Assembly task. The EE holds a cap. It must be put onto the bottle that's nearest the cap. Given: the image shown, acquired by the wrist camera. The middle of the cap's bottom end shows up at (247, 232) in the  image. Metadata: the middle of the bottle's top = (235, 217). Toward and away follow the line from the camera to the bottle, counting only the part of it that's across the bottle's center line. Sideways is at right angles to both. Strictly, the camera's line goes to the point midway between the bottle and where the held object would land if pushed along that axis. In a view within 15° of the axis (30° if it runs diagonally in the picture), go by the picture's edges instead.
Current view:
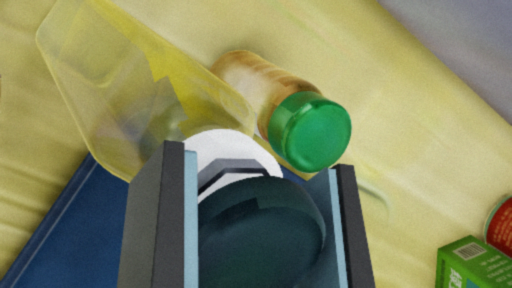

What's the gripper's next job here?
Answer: Swing the cap's rear end 12 degrees right and 3 degrees toward the camera, pivoting on its leading end. Then push it straight on.
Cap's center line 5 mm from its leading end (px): (253, 246)
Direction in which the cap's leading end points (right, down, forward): [-0.29, -0.52, 0.80]
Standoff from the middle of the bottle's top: 6.8 mm
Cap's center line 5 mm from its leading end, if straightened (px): (256, 243)
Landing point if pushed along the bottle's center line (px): (235, 217)
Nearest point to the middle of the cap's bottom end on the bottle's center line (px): (247, 231)
